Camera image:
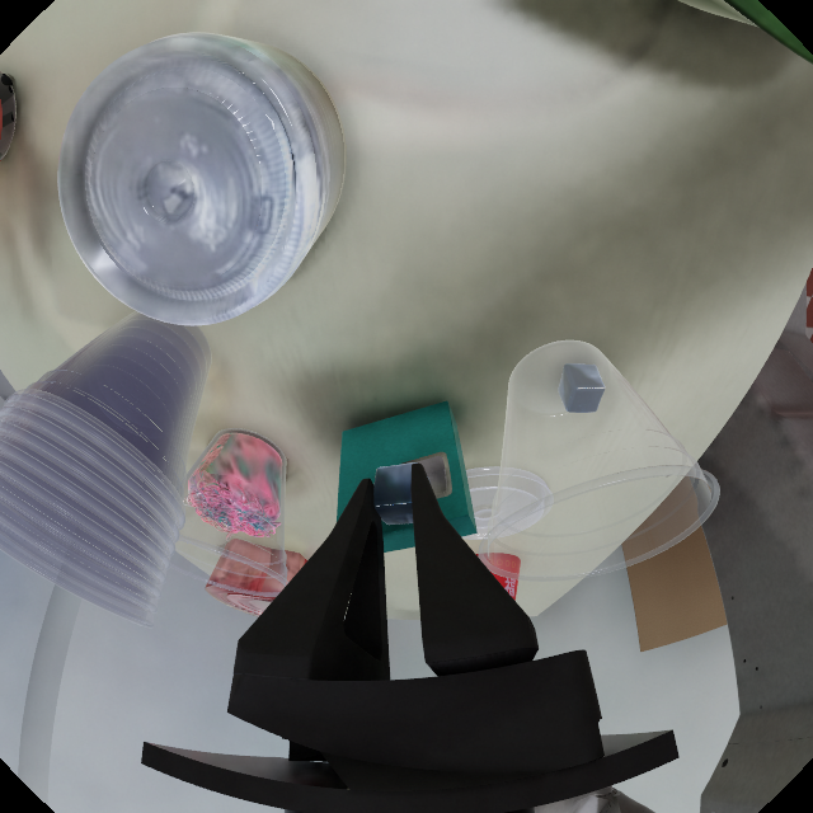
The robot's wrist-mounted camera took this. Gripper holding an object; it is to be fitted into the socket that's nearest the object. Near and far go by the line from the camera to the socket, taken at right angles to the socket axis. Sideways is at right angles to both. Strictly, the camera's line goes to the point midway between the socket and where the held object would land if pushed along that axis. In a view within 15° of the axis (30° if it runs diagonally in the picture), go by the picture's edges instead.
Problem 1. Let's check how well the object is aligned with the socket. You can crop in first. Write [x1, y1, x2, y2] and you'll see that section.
[310, 440, 510, 640]
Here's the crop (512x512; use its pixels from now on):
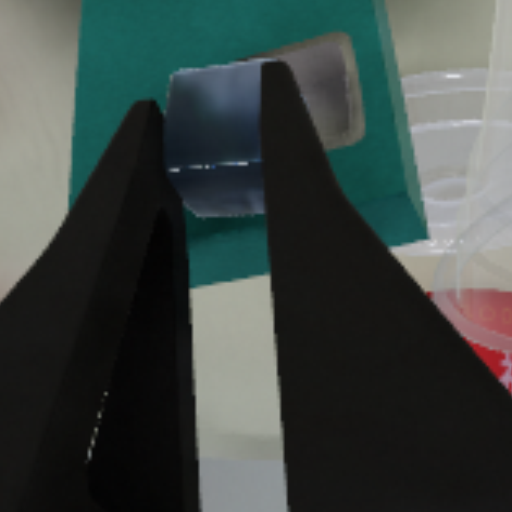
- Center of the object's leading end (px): [256, 165]
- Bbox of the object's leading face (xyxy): [196, 109, 314, 222]

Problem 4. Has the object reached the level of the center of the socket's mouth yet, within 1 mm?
No
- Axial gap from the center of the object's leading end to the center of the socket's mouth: 13.5 mm
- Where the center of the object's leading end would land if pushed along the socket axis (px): [283, 201]
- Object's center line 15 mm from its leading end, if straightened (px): [221, 117]

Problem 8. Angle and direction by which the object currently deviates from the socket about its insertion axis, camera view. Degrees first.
8° clockwise

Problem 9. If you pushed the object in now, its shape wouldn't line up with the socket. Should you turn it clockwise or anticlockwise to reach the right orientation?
Turn it anticlockwise.

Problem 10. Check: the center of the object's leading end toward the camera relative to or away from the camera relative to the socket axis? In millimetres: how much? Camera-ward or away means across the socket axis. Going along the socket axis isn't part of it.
Toward, 17.1 mm

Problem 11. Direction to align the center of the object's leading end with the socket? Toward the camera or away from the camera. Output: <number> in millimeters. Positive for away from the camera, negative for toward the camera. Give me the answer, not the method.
17.1

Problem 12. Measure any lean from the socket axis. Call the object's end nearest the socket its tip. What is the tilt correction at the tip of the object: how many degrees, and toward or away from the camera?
4° toward the camera

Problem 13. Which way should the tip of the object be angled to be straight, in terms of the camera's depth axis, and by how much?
Toward the camera, 4°
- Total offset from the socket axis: 20.3 mm
